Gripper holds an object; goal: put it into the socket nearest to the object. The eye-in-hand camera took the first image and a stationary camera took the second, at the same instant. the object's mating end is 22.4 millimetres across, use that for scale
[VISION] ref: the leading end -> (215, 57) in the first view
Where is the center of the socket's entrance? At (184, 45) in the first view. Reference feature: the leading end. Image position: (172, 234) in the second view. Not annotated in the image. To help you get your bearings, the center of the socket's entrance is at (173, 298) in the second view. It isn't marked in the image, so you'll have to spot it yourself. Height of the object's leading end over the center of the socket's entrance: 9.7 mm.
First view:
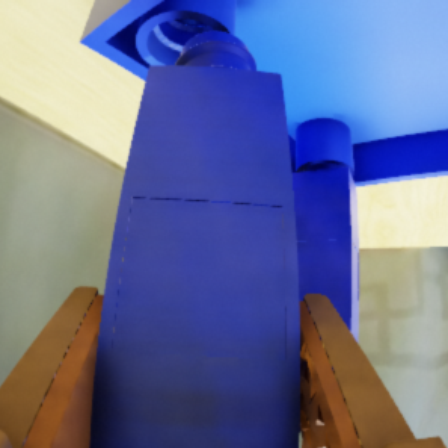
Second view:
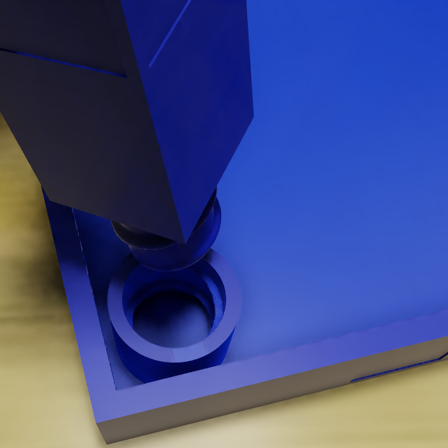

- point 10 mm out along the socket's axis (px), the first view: (181, 68)
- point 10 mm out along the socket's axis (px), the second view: (174, 280)
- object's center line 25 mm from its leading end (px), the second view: (150, 160)
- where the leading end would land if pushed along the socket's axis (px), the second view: (171, 254)
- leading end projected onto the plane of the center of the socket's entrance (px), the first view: (217, 35)

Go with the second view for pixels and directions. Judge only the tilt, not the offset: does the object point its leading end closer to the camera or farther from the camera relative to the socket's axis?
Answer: closer

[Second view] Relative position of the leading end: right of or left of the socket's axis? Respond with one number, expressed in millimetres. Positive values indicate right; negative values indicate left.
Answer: -1.0

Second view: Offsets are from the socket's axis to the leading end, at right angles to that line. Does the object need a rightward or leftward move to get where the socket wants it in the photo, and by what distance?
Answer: Rightward, 1.0 mm

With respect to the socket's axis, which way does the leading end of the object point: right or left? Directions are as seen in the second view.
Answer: right

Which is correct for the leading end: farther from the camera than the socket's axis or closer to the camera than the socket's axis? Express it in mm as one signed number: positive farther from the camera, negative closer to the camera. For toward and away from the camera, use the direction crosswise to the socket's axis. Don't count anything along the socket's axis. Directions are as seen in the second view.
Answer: 11.4

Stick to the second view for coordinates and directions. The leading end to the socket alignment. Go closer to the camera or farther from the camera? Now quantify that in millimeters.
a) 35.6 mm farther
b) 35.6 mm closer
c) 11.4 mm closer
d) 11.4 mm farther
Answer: c

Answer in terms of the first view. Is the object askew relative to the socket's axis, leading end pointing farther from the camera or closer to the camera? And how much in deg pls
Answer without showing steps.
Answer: 12 deg farther

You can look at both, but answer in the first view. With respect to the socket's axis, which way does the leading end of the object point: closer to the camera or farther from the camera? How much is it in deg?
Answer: 12 deg farther
